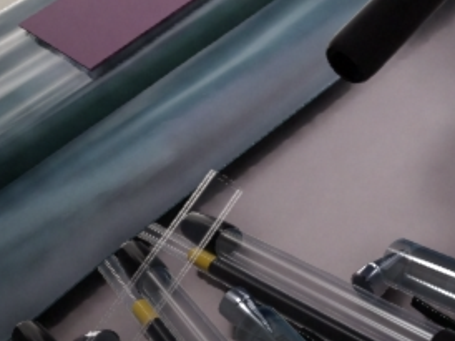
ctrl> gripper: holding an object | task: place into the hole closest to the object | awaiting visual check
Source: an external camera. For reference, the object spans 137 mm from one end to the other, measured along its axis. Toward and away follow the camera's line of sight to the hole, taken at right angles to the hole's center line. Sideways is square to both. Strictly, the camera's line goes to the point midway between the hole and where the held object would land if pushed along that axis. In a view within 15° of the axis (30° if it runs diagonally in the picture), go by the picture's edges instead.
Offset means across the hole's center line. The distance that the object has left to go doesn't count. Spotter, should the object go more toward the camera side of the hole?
No
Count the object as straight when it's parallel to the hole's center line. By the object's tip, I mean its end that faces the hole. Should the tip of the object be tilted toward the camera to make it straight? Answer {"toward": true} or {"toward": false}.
{"toward": false}
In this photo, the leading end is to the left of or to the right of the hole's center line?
left
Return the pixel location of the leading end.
[227, 180]
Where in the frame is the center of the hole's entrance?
[344, 64]
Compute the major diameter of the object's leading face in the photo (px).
39 px
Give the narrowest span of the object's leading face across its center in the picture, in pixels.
6 px
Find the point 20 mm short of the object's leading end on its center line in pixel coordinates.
[139, 303]
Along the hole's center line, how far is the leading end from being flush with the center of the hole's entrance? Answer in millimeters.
28.9 mm
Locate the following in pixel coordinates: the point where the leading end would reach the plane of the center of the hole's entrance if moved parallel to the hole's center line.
[343, 52]
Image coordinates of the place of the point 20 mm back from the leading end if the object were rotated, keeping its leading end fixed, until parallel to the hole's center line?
[127, 290]
